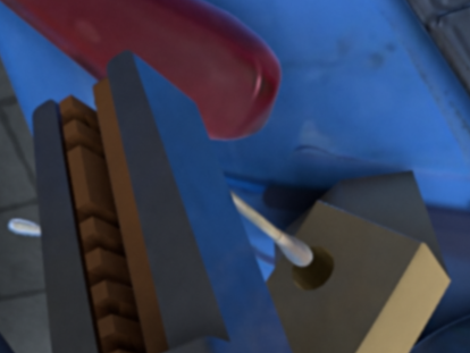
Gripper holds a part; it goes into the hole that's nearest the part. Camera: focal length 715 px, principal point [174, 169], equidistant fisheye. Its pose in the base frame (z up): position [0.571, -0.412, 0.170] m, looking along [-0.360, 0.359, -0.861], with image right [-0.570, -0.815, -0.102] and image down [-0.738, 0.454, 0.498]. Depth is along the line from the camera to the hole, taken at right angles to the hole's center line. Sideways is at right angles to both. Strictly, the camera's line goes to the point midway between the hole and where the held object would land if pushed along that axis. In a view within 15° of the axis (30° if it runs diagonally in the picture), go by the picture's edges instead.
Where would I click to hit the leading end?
[306, 259]
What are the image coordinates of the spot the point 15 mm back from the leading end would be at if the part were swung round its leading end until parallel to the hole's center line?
[272, 226]
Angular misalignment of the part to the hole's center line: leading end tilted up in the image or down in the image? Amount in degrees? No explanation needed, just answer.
3° up
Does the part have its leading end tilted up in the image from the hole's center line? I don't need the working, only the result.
yes
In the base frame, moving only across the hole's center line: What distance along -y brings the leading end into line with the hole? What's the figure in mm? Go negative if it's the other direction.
-1.4
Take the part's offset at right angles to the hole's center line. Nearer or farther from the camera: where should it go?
farther
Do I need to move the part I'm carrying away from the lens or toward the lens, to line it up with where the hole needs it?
I need to move it away from the lens.
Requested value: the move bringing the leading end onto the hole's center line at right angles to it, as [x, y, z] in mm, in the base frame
[0.7, 1.4, -1.8]
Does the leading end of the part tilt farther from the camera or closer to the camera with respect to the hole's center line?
farther
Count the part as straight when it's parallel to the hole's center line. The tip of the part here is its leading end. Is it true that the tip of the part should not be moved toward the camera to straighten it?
No
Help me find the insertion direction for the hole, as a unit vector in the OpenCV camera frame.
[0.57, 0.51, 0.64]
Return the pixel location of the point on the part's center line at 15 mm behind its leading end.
[276, 234]
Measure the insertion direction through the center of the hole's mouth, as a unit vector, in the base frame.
[-0.94, 0.00, -0.35]
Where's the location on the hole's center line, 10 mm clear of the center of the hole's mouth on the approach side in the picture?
[292, 248]
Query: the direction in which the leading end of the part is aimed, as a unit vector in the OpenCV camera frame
[0.53, 0.41, 0.74]
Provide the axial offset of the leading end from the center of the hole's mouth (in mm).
7.0
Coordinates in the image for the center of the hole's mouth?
[312, 268]
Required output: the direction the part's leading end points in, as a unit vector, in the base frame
[-0.87, 0.02, -0.49]
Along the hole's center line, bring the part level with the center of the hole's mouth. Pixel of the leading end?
[320, 272]
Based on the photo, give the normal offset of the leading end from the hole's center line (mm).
2.4
